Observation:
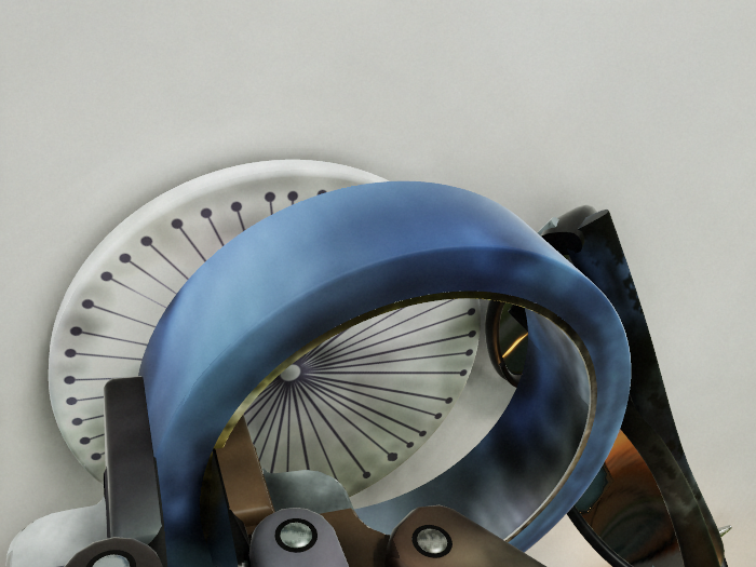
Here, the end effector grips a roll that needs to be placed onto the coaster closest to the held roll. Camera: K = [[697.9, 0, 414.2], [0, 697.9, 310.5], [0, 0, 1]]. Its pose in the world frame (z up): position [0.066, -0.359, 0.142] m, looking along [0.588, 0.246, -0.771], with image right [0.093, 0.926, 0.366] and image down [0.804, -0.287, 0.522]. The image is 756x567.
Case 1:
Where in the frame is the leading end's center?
(373, 387)
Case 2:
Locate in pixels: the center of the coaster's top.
(289, 373)
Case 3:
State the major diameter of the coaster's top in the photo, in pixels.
444 px
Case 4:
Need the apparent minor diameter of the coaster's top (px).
341 px
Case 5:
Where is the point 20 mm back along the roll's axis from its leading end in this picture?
(407, 452)
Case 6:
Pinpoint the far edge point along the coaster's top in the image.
(351, 498)
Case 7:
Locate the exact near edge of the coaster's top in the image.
(197, 189)
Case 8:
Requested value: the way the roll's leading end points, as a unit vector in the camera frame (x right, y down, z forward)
[-0.37, -0.54, 0.76]
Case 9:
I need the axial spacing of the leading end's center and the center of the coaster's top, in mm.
23.2 mm
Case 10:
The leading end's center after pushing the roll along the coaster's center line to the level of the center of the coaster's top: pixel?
(342, 328)
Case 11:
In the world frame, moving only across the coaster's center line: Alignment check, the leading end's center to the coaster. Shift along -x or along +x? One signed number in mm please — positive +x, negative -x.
+8.3
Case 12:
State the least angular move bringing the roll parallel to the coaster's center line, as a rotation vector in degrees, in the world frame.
[0, -1, 0]
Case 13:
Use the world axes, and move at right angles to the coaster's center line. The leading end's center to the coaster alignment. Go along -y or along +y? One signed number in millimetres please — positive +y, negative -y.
-14.8
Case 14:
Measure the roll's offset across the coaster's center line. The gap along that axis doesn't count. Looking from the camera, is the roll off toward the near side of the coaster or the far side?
Near side
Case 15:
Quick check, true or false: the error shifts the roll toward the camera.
True
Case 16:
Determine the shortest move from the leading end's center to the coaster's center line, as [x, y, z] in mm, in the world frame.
[8.3, -14.8, 0.0]
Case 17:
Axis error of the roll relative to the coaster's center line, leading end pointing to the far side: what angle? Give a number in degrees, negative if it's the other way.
-1
